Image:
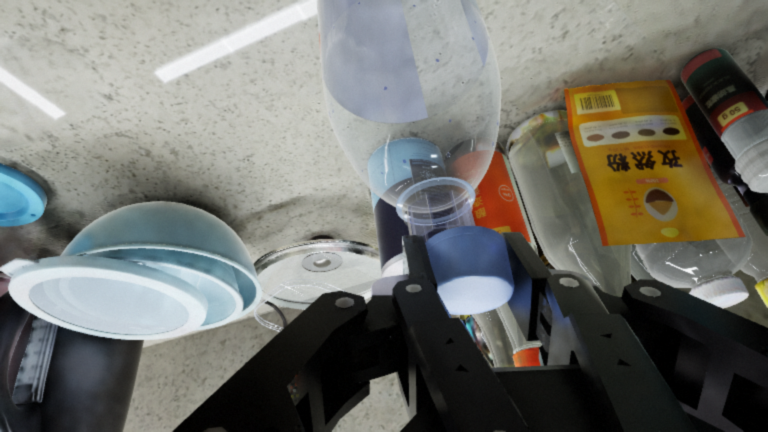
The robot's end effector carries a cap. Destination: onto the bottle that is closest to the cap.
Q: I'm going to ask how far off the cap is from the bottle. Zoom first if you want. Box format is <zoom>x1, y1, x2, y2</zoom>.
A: <zoom>370, 160, 540, 330</zoom>
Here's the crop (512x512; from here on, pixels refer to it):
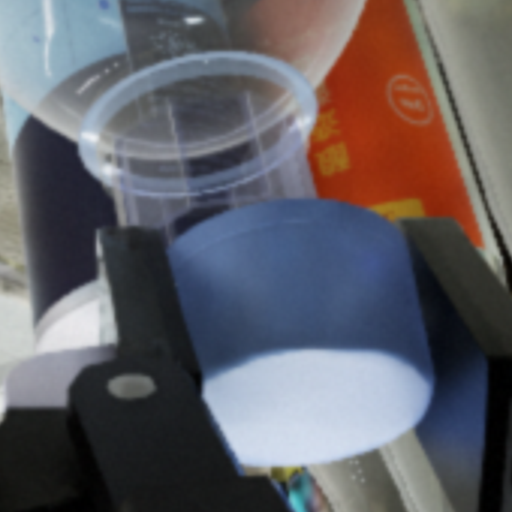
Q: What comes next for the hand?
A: Swing the cap's back end 4 degrees to the right and 5 degrees further from the camera, pivoting on its leading end. Shift the cap 0.6 cm to the left. Then slide it straight on.
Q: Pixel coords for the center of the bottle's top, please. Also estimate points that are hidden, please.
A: [223, 247]
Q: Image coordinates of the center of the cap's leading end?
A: [280, 271]
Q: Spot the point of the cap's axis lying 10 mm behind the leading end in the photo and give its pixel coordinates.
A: [291, 344]
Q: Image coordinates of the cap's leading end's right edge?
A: [409, 251]
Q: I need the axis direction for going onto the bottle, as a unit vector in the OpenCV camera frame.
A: [-0.12, -0.83, 0.54]
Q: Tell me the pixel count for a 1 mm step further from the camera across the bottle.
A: 3.9
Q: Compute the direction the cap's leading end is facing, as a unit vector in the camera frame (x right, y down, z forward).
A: [-0.03, -0.79, 0.61]
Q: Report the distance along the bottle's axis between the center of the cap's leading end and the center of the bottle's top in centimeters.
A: 0.5 cm
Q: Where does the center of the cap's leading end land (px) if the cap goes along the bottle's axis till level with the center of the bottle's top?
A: [272, 237]
